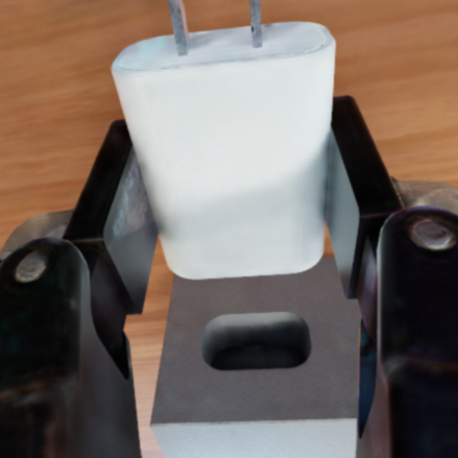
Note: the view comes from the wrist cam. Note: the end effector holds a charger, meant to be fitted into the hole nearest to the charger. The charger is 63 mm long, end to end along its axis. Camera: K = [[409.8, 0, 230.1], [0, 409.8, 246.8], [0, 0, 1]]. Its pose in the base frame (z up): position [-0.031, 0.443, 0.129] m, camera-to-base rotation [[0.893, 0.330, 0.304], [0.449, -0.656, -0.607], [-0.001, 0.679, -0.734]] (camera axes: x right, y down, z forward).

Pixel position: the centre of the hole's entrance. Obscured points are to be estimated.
(255, 339)
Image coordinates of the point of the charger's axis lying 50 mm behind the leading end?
(219, 27)
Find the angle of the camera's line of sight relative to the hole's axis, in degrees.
34 degrees
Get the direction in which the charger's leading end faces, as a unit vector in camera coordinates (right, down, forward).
[0.11, 0.75, 0.65]
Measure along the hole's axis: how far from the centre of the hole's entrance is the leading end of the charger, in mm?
58 mm
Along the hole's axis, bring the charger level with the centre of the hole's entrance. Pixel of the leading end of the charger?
(256, 367)
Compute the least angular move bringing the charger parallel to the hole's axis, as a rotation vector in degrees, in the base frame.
[2, 1, -1]
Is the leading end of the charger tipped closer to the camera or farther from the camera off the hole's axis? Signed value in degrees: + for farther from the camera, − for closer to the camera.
-2
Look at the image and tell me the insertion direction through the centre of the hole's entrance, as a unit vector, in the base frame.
[0.53, -0.85, 0.00]
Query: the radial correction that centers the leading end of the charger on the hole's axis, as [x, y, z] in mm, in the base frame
[0.2, 0.1, -11.3]
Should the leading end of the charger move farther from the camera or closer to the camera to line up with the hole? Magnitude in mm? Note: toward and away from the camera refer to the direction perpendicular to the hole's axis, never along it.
farther, 11 mm
